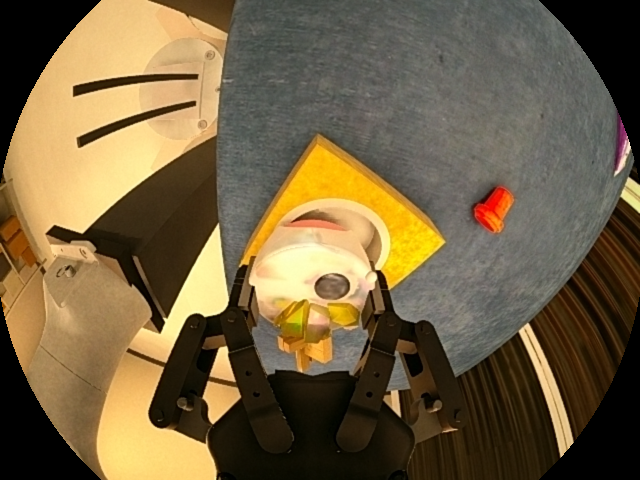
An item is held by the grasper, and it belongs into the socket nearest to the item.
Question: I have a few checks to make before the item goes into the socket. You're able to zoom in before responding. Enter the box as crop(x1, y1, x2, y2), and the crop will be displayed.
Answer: crop(180, 150, 450, 420)
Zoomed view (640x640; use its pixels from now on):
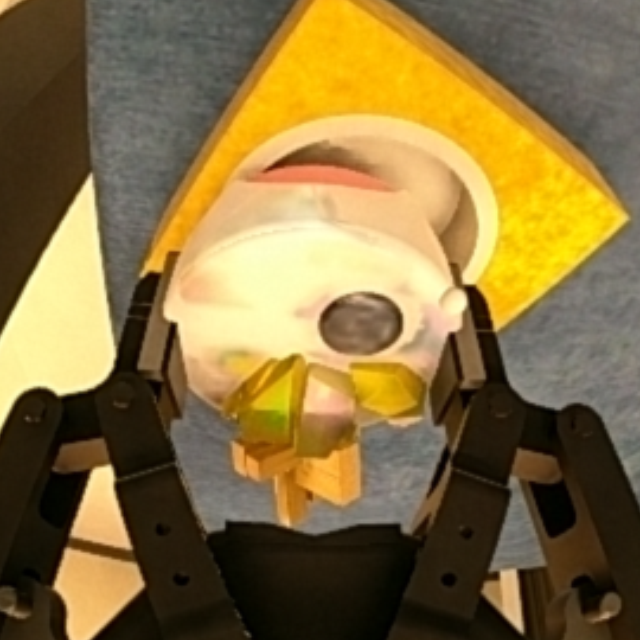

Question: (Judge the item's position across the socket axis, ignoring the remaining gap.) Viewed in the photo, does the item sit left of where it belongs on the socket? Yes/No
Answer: Yes

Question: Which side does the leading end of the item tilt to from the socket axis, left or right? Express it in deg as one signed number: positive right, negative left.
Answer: -1

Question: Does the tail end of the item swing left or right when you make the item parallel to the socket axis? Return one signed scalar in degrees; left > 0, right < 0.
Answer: +1

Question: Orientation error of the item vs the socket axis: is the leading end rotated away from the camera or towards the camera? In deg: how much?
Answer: away, 4 deg

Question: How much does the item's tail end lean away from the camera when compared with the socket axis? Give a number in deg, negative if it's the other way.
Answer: -4

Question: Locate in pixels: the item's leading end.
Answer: [312, 272]

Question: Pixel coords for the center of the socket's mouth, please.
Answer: [357, 244]

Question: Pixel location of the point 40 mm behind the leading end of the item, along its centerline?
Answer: [312, 390]

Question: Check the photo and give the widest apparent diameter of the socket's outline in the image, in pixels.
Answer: 245 px

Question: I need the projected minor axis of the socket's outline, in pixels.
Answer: 187 px

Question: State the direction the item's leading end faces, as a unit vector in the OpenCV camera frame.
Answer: [-0.03, -0.55, 0.83]

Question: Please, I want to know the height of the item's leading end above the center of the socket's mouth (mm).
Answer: 12.7 mm

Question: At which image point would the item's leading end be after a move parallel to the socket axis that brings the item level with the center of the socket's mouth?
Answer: [313, 241]

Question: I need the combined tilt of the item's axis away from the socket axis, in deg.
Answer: 4 deg
